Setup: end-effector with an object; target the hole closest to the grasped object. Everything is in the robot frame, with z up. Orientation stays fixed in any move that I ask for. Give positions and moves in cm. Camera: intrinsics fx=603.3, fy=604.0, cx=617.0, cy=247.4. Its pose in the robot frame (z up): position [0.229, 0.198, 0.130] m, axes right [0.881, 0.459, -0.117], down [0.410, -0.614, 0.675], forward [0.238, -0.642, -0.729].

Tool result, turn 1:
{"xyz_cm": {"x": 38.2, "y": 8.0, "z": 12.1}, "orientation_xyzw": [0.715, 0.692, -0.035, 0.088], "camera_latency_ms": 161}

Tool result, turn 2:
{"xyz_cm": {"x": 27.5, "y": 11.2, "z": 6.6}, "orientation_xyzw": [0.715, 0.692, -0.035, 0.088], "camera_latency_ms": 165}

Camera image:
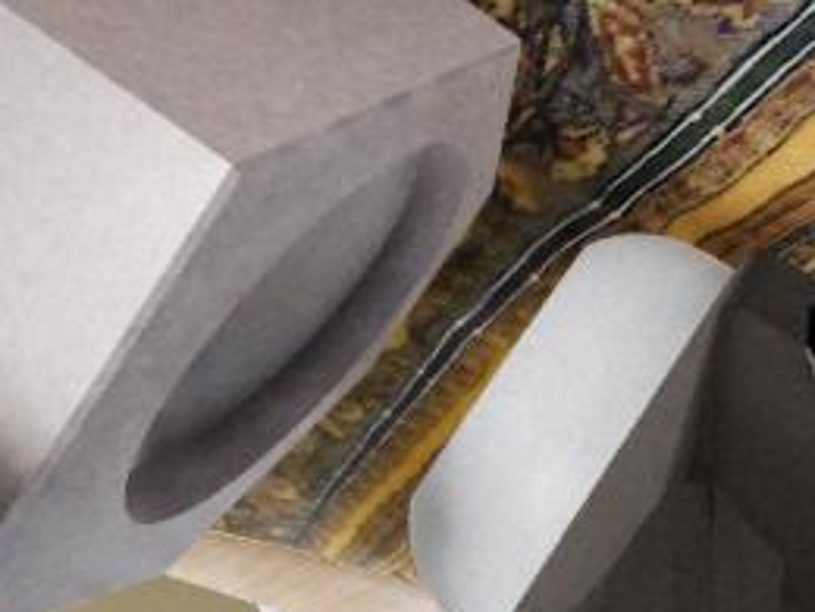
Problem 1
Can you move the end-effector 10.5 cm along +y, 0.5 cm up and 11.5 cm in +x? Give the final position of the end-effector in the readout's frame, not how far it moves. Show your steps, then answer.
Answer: Now at {"x": 27.5, "y": 11.2, "z": 6.6}
Move by {"x": 11.5, "y": 10.5, "z": 0.5}
x: 27.5 + 11.5 = 39.0
y: 11.2 + 10.5 = 21.7
z: 6.6 + 0.5 = 7.1
So: {"x": 39.0, "y": 21.7, "z": 7.1}
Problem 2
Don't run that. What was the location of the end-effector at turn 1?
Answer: {"x": 38.2, "y": 8.0, "z": 12.1}
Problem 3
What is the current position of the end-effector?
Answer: {"x": 27.5, "y": 11.2, "z": 6.6}
